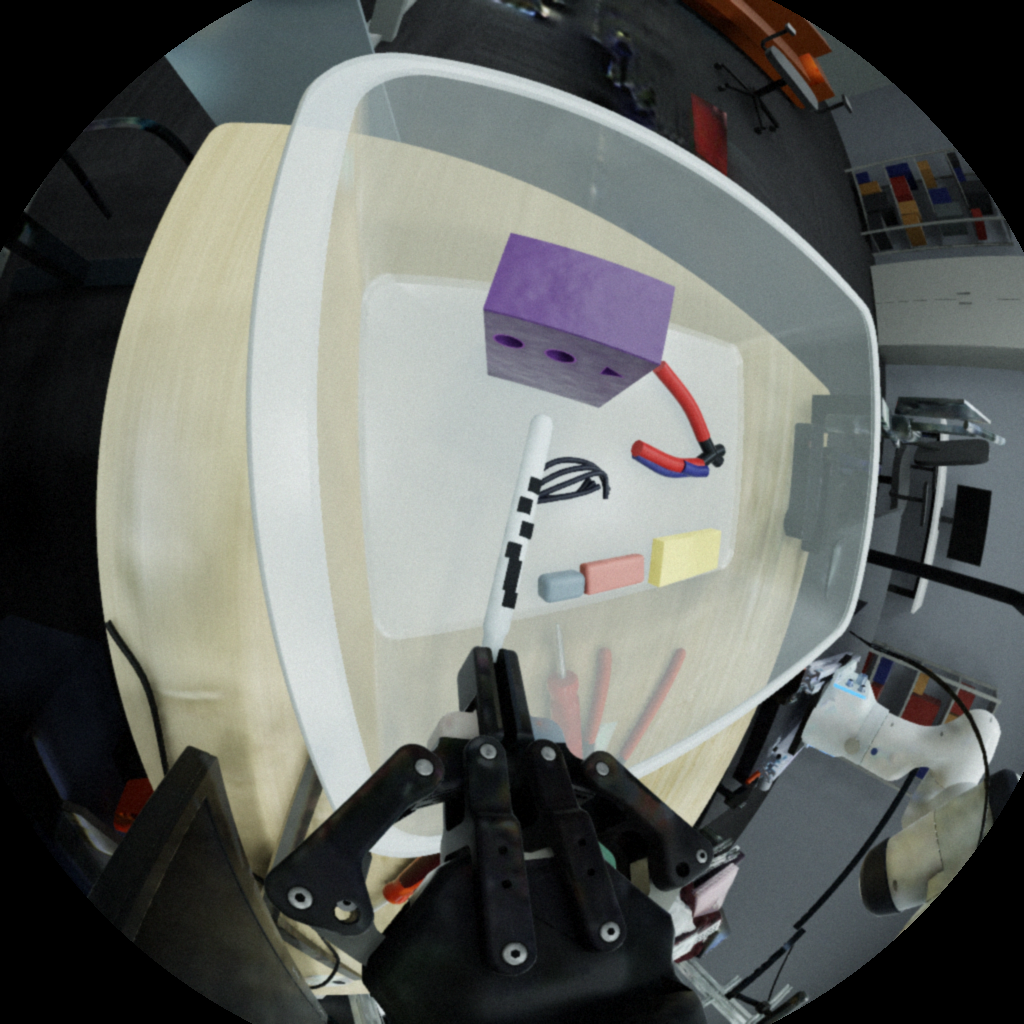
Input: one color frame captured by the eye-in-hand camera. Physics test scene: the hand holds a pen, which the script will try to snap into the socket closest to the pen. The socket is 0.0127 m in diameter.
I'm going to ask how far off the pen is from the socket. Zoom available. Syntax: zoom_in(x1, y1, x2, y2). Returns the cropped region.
zoom_in(460, 300, 640, 480)
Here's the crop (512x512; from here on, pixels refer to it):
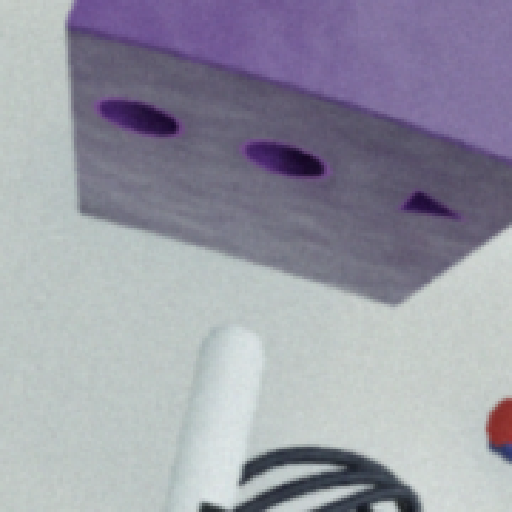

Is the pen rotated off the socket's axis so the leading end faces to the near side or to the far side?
far side

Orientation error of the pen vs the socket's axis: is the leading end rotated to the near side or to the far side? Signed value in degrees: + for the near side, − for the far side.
-18

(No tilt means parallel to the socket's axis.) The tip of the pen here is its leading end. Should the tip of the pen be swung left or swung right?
It should be swung right.

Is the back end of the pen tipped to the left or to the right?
right

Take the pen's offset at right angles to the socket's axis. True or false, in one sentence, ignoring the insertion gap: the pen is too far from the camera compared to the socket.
True, it is too far from the camera.

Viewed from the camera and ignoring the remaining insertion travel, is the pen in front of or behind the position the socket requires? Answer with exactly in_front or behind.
behind
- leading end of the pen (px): (234, 339)
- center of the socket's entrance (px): (285, 160)
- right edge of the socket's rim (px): (325, 171)
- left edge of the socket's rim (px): (245, 149)
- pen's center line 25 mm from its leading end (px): (201, 489)
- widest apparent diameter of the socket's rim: 83 px
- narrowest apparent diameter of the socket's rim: 28 px
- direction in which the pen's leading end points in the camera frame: [0.22, -0.94, 0.26]
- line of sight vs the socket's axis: 70°
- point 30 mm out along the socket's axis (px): (234, 342)
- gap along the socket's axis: 29.1 mm
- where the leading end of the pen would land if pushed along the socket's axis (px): (283, 165)
